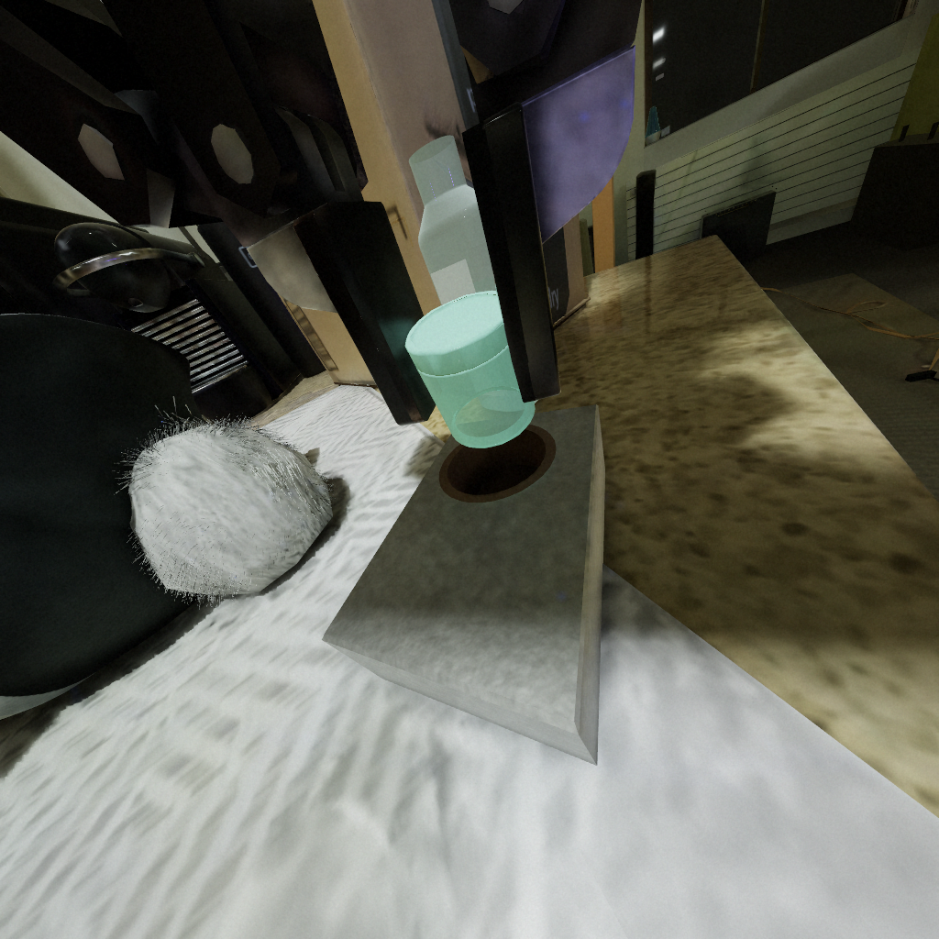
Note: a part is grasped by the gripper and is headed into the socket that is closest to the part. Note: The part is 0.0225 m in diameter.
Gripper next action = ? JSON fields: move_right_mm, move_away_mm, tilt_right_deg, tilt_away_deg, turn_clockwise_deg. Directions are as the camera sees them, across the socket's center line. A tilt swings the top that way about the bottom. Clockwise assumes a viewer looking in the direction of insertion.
{"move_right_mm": -3.2, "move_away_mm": -2.0, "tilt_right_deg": 1, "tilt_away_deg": 12, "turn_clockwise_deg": 0}
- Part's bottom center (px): (491, 416)
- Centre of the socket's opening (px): (494, 458)
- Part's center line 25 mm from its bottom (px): (456, 322)
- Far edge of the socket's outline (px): (486, 434)
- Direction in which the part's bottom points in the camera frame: [0.33, 0.60, 0.73]
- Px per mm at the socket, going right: 3.6
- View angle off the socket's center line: 55°
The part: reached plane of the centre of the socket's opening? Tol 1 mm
No
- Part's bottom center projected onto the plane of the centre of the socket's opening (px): (503, 450)
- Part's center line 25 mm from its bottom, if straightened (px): (454, 314)
